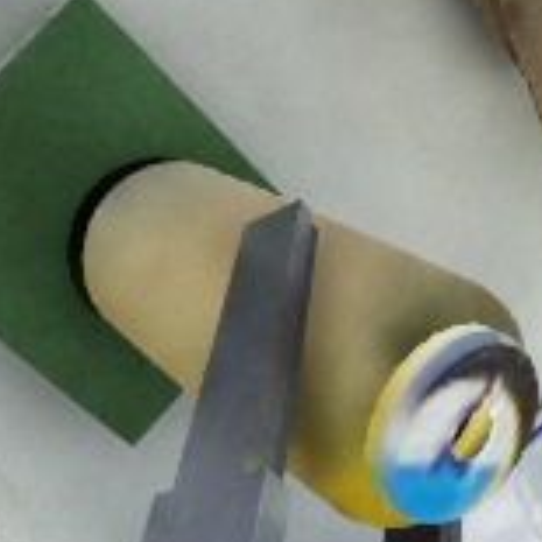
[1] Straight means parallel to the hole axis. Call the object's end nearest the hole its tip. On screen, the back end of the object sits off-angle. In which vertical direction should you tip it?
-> Up
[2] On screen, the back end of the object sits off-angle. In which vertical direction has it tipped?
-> Down
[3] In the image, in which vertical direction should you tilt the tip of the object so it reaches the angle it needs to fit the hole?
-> Down
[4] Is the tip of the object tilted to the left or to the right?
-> The tip is tilted to the left.
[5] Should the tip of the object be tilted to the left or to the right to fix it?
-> The tip should be tilted to the right.
